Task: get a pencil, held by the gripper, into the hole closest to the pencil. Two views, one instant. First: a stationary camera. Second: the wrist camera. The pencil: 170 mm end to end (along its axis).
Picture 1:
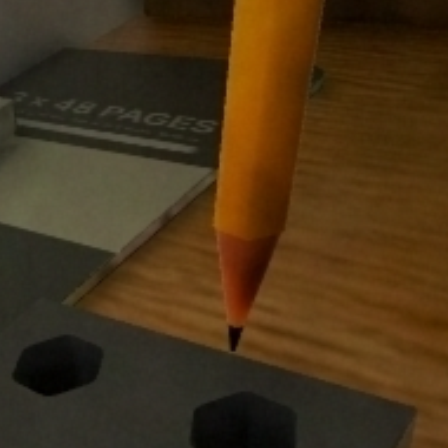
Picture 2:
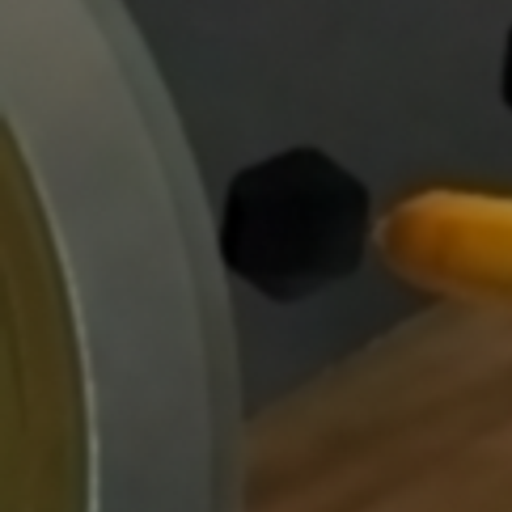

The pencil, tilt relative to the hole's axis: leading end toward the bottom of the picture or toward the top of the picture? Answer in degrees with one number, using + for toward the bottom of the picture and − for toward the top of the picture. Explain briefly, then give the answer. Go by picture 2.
Leading end at (370, 228)
30 mm back along its center line: (482, 247)
If it were straight, that would be at (510, 219)
The difference has a component of 26.6 px toward the bottom of the picture
At about 13.69 px/mm, that's 26.6 / 13.69 = 1.9 mm
Its rear end leans asin(1.9 / 30) = 4° that way, so its leading end points toward the top of the picture
So: -4
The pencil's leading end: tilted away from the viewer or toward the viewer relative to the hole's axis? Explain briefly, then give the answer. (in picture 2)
If it were straight, the pencil would be seen about 19° from end-on
It's seen about 15° from end-on
Its rear end leans 19 - 15 = 4° toward the viewer, so its leading end points away from the viewer
So: away
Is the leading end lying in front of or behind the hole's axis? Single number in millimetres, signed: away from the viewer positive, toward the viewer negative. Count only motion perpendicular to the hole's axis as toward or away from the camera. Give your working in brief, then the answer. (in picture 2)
Picture 2: leading end at (370, 228), hole at (296, 224)
Picture 1: leading end at (232, 350), hole at (243, 428)
Let g be the gap along the axis, d the offset away from picture 2's camera, and s the offset downward in picture 2
s ≈ 0.9 mm
In picture 2 it looks 5.8 mm out along the axis: 0.3 g + 0.95 d - 0.01 s = 5.8
In picture 1 it looks 8.8 mm out along the axis: 0.72 g + 0.55 d + 0.43 s = 8.8
Solving: g = 9.2 mm, d = 3.2 mm
So: 3.2
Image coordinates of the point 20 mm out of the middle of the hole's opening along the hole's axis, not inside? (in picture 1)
(244, 287)
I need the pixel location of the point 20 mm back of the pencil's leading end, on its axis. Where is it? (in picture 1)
(252, 192)
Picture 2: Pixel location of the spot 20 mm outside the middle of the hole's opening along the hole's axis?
(378, 217)
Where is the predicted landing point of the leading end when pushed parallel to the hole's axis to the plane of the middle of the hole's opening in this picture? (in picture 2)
(332, 231)
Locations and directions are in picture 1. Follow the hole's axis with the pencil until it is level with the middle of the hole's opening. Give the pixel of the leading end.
(233, 411)
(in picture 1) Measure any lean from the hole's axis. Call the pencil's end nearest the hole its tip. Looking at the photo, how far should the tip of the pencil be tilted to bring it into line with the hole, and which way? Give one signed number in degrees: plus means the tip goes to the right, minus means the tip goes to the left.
5°
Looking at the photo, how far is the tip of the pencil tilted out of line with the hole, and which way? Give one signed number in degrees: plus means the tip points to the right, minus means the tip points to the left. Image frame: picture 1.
-5°
